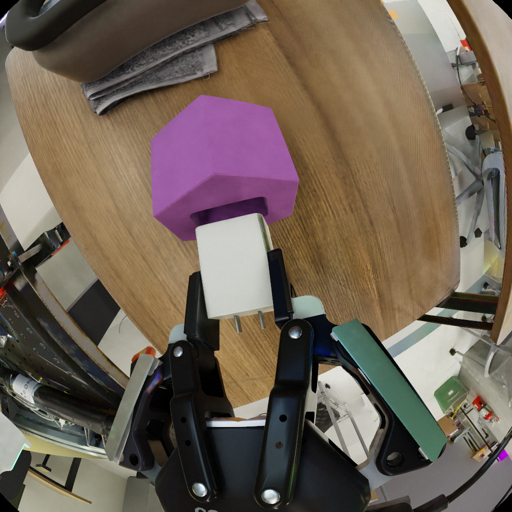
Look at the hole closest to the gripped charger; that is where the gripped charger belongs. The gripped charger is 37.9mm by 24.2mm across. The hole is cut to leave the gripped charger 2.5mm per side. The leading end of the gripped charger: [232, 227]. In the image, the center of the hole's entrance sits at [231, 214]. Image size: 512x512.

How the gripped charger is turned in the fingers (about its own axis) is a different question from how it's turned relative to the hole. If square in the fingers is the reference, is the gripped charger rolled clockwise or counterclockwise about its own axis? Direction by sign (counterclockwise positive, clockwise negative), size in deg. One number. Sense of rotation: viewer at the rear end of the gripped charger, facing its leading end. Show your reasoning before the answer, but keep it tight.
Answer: Across its leading end, its midline runs from [201, 236] to [265, 218]
Square in the fingers, that would run from [203, 237] to [264, 217]
So it's rolled about 6° clockwise
=> -6
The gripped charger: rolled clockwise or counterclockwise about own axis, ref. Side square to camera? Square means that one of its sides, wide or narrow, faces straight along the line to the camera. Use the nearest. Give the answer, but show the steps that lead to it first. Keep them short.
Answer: Across its leading end, its midline runs from [201, 236] to [265, 218]
Square to the camera, that would run from [199, 233] to [266, 222]
So it's rolled about 12° counterclockwise
=> counterclockwise
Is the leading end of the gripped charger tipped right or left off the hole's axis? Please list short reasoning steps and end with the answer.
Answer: Leading end at [232, 227]
50 mm back along its center line: [248, 317]
If it were straight, that would be at [252, 316]
The difference has a component of 3.9 px left
At about 1.97 px/mm, that's 3.9 / 1.97 = 2.0 mm
Its rear end leans asin(2.0 / 50) = 2° that way, so its leading end points right
=> right
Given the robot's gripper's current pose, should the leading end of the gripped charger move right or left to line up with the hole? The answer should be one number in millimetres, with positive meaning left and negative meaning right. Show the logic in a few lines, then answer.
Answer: Leading end at [232, 227], hole at [231, 214]
Gap along the axis ≈ 7.7 mm
Pushed straight in, it lands at [230, 215]
Its miss has a component of 1.1 px left
Scale that way ≈ 1.76 px/mm
Offset = 1.1 / 1.76 = 0.6 mm
=> -0.6
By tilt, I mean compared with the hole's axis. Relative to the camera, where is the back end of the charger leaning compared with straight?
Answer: Toward the camera
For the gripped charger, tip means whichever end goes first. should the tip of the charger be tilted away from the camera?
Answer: no
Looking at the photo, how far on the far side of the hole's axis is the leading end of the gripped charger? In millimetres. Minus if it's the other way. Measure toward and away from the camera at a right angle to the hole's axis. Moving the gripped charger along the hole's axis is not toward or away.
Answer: 0.1
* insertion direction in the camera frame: [-0.22, -0.95, 0.23]
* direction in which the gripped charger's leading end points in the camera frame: [-0.18, -0.92, 0.33]
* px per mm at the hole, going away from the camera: 0.7
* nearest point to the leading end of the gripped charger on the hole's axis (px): [233, 227]
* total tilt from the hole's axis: 6 degrees
